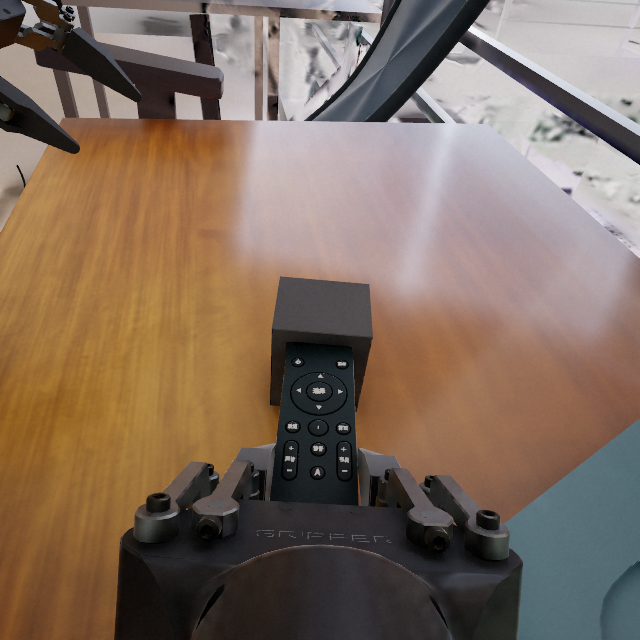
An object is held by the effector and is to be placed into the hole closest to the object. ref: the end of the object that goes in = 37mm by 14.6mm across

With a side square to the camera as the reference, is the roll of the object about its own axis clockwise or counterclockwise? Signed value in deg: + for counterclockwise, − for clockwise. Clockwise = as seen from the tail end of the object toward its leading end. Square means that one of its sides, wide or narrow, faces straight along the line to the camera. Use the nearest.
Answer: 0
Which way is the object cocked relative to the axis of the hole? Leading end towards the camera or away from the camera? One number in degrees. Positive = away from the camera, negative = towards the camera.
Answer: 2
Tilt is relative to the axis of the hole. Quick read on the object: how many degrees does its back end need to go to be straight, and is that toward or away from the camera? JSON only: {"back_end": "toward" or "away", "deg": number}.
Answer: {"back_end": "away", "deg": 2}
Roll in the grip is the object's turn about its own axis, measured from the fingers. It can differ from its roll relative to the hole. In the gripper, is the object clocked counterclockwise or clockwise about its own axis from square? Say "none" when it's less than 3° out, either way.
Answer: none
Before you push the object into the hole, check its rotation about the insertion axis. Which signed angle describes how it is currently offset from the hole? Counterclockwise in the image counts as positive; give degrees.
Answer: +3°
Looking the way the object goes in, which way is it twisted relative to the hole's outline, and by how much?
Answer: Counterclockwise, 3°
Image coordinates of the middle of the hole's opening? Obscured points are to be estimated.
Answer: (318, 353)
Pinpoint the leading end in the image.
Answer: (319, 355)
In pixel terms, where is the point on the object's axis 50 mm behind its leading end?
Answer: (316, 425)
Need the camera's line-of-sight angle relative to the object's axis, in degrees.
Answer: 44°
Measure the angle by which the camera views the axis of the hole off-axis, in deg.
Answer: 46°
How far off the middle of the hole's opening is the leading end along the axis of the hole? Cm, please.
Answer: 0.11 cm
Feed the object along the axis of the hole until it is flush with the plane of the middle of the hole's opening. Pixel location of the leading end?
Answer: (319, 353)
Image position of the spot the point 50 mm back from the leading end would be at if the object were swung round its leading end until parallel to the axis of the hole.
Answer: (316, 428)
